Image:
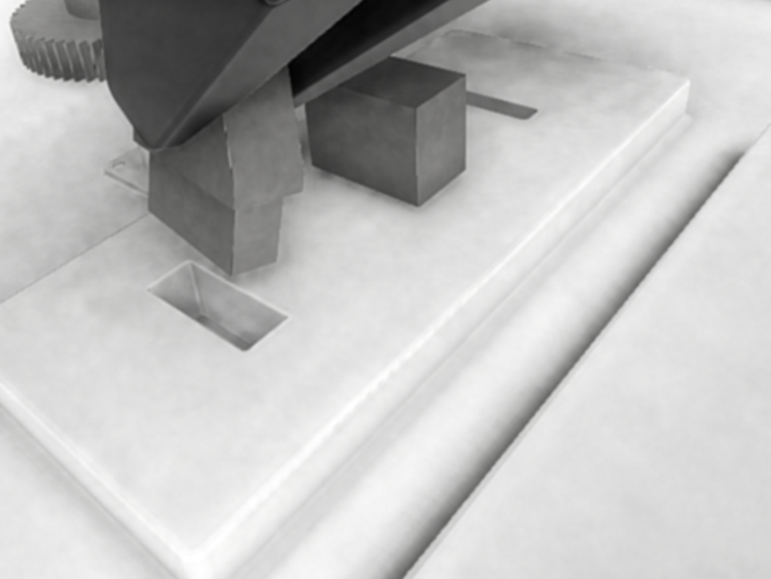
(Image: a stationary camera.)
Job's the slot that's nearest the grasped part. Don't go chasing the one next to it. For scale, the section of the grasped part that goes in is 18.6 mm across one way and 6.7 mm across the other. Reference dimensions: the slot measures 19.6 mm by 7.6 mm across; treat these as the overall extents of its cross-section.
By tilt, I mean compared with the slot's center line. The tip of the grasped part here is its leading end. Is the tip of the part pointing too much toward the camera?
Yes

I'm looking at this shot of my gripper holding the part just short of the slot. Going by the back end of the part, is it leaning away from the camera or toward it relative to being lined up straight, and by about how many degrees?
Away from the camera, 5.0°

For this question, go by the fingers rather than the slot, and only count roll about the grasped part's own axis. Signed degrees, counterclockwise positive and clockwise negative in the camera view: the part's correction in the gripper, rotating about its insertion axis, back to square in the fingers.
5.8°

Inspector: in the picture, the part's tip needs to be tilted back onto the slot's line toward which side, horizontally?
Right

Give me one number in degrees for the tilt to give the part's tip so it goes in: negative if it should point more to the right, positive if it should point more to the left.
-14.1°

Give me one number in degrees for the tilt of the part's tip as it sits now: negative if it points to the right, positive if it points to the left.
+14.1°

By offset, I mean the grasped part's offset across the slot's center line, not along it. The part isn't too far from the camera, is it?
Yes, it is.

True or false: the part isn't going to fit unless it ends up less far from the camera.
True

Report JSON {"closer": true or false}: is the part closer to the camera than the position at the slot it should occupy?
{"closer": false}

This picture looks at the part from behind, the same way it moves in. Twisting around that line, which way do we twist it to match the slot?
Counterclockwise.

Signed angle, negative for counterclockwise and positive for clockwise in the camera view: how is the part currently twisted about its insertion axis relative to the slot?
6.9°

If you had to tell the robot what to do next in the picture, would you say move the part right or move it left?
I'd say move it left.

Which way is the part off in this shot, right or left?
It's off to the right.
